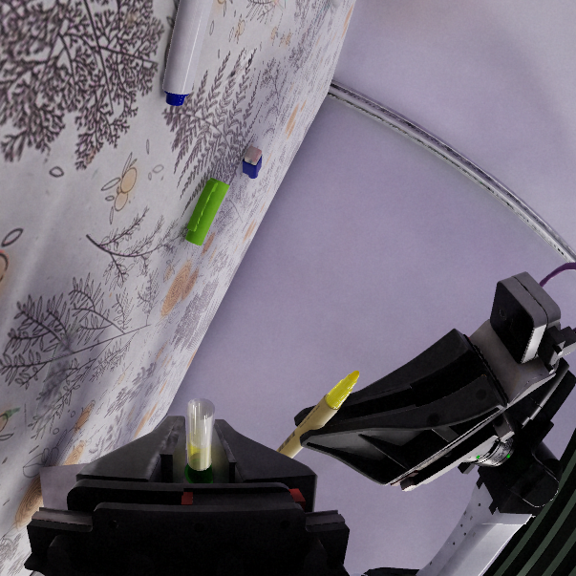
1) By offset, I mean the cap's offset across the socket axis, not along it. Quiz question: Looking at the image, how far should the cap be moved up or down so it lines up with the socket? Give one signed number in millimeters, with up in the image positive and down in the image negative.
-2.7 mm
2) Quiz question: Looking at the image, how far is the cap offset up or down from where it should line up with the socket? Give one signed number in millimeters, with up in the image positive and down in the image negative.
+2.7 mm
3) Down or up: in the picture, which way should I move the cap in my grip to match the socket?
down
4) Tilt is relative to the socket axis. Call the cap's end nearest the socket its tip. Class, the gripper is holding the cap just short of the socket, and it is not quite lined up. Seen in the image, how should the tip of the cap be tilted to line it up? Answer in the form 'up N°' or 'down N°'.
up 10°
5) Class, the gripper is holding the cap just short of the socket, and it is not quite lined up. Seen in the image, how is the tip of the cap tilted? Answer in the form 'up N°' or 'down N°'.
down 10°
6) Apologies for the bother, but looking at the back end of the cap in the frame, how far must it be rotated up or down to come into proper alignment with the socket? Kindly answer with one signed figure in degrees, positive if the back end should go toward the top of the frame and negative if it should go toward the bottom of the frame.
-10°
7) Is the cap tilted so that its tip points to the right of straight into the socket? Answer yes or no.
yes
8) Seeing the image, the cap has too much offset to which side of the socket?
The left
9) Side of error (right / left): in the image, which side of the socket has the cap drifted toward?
Left
